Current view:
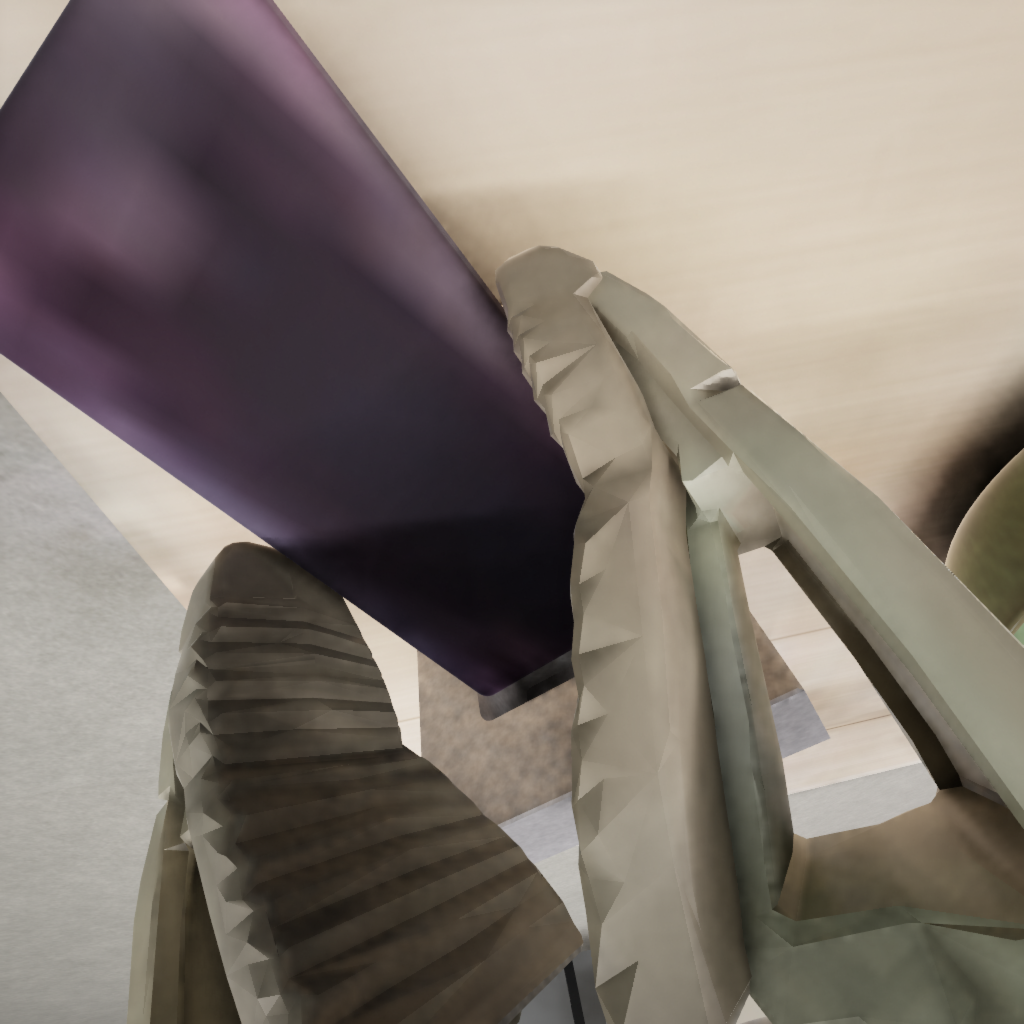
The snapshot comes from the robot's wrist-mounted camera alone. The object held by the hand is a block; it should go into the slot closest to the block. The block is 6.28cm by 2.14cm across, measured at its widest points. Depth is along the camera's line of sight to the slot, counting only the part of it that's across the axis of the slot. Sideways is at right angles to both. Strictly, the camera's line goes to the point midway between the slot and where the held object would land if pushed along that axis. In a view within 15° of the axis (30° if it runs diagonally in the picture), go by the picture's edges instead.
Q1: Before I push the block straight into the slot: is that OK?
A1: Not yet. Tilt the block's back end 9° towards the camera, pivoting on its leading end. Move the block 7.0 mm down in the image and 7.6 mm away from the camera. Then slide it straight in.
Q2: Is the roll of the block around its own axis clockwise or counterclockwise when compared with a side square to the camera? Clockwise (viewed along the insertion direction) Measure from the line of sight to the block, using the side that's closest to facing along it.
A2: clockwise
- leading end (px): [578, 616]
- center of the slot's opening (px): [566, 641]
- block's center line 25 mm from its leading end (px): [519, 559]
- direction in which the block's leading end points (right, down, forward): [0.61, 0.63, 0.48]
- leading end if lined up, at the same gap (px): [543, 621]
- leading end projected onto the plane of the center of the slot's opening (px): [599, 636]
